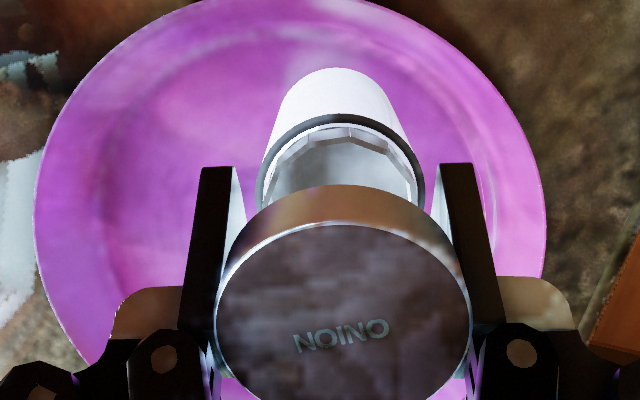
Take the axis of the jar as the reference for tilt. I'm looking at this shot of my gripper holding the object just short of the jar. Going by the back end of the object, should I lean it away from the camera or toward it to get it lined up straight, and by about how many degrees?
Toward the camera, 8°
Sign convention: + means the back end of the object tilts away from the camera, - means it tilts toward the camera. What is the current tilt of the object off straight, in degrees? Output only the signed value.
+8
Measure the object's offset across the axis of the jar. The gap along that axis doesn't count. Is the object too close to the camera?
No.
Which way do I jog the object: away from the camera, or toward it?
toward
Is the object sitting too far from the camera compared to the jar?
Yes
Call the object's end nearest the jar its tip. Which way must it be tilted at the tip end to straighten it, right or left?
left
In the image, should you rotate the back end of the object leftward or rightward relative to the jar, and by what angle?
Rightward, 2°
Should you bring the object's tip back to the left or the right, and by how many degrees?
The left, 2°
